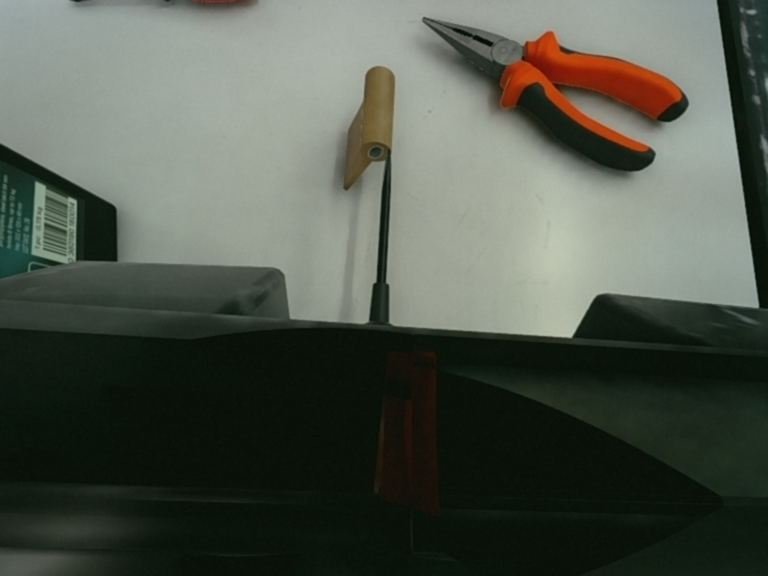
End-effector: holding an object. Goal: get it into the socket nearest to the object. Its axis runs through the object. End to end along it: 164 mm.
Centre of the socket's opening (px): [375, 152]
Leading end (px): [388, 151]
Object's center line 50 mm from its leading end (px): [383, 248]
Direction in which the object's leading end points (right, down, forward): [0.05, -0.98, 0.20]
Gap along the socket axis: 1.7 mm
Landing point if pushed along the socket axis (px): [388, 148]

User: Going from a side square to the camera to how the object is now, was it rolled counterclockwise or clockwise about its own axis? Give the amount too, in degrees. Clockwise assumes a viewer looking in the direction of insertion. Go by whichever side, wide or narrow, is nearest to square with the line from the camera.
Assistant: Unclear from this view: somewhere between 18° clockwise and 10° counterclockwise. A closer look or another angle would help.

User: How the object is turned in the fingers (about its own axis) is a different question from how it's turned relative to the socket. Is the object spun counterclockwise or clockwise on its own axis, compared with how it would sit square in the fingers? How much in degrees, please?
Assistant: Unclear from this view: probably between 25° clockwise and 3° counterclockwise. A closer look or another angle would help.

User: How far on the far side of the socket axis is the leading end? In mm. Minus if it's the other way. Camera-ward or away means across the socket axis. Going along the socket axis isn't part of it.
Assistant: -3.9

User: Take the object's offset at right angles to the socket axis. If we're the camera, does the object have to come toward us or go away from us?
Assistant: away from us
